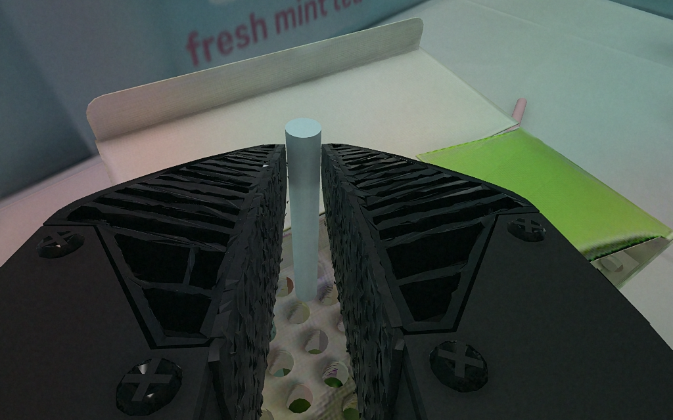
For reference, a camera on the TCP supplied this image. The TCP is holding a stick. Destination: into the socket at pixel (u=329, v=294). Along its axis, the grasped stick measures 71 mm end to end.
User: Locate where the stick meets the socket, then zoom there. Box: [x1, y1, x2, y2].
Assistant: [250, 210, 360, 320]
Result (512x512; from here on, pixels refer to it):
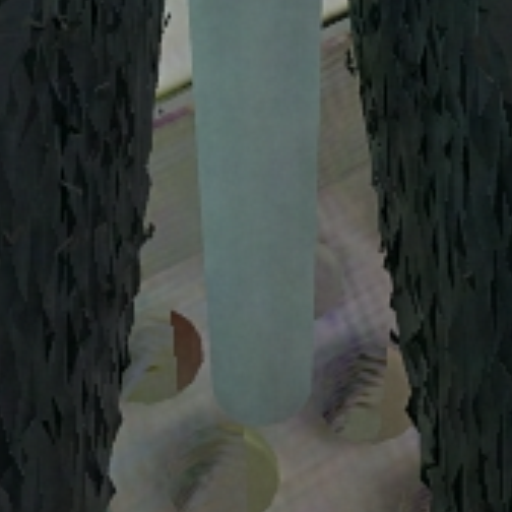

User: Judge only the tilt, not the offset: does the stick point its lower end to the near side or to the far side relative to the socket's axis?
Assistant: Near side

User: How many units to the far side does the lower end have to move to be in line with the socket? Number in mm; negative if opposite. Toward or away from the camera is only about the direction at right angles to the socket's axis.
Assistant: +1.0
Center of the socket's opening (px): (370, 392)
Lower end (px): (262, 386)
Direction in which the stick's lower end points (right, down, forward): [-0.05, 0.71, 0.70]
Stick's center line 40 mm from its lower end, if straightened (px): (258, 80)
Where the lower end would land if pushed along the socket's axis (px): (262, 400)
